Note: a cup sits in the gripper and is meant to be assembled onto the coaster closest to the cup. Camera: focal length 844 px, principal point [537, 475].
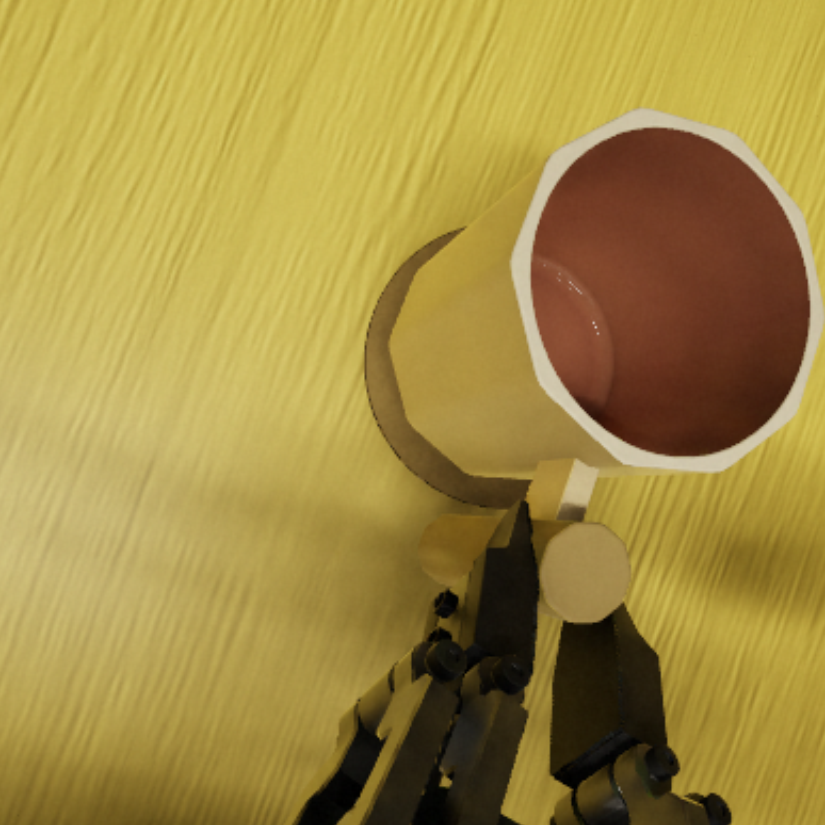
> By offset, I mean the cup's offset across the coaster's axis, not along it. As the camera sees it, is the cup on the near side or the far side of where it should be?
the near side
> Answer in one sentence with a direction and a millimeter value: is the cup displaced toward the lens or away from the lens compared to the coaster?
It is displaced 3.3 mm toward the lens.
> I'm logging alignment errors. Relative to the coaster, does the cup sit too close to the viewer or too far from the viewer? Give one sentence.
It sits too close to the viewer.
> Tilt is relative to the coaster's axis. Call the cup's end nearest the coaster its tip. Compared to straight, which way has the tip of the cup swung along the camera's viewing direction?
Toward the camera
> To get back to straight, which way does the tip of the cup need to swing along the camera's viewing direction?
Away from the camera
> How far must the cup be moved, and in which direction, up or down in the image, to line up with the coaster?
2.4 mm down
